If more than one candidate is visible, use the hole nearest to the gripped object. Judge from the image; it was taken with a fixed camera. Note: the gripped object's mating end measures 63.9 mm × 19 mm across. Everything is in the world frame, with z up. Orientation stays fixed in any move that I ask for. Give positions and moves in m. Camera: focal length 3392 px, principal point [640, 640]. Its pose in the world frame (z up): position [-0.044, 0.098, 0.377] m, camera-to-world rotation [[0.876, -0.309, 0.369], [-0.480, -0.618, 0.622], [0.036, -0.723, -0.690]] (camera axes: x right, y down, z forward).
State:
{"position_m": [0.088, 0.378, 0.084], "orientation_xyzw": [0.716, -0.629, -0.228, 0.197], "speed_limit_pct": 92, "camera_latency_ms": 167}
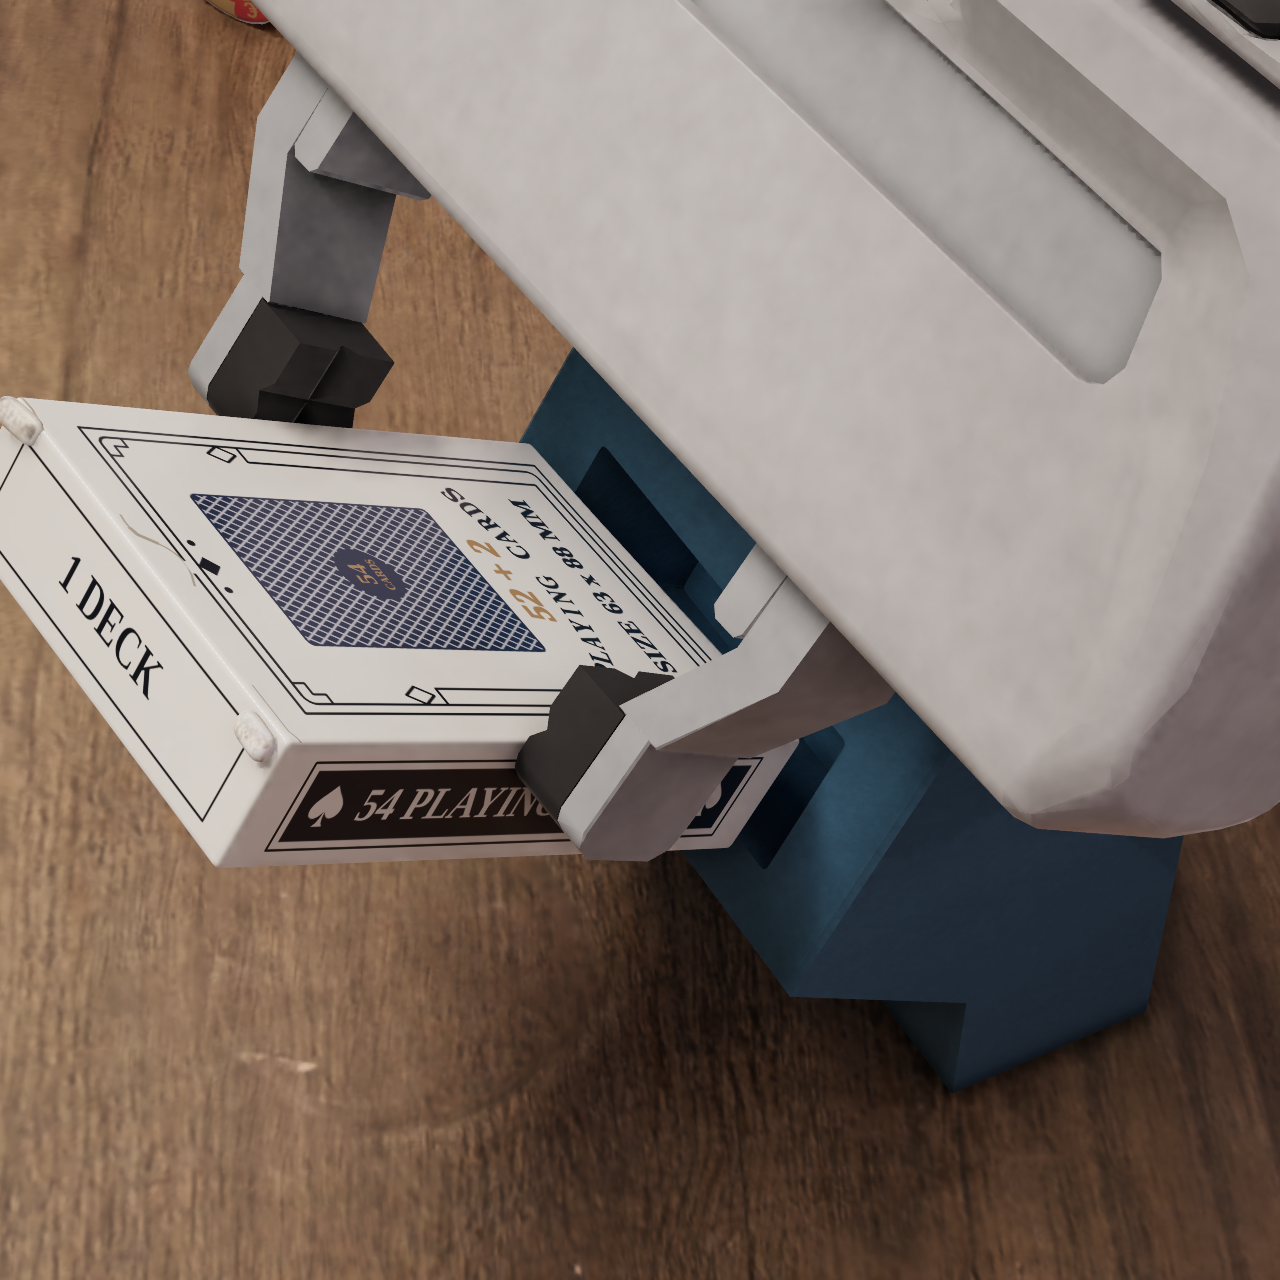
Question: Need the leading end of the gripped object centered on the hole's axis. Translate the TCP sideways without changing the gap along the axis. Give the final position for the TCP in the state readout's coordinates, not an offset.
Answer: [0.088, 0.378, 0.083]
